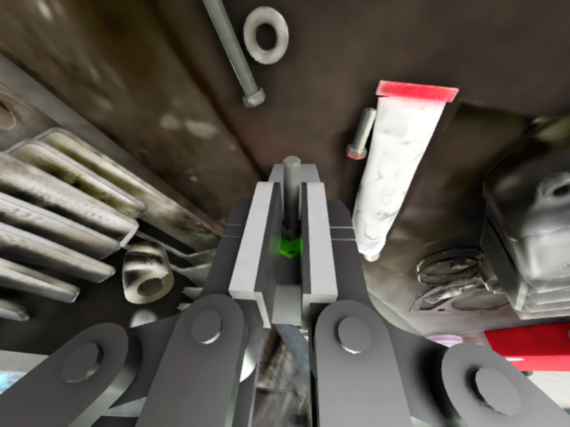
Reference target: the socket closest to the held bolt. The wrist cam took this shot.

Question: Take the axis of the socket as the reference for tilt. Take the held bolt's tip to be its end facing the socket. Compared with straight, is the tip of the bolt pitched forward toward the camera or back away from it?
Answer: The tip is pitched forward toward the camera.

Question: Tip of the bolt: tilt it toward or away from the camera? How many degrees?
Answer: Away, 5.2°

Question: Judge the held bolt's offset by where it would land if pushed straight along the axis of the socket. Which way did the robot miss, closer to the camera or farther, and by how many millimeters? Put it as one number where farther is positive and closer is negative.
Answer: +2.0 mm

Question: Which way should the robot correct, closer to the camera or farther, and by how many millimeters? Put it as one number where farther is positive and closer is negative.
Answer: -2.0 mm

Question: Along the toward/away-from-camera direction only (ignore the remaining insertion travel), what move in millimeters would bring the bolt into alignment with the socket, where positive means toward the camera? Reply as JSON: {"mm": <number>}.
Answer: {"mm": 2.0}
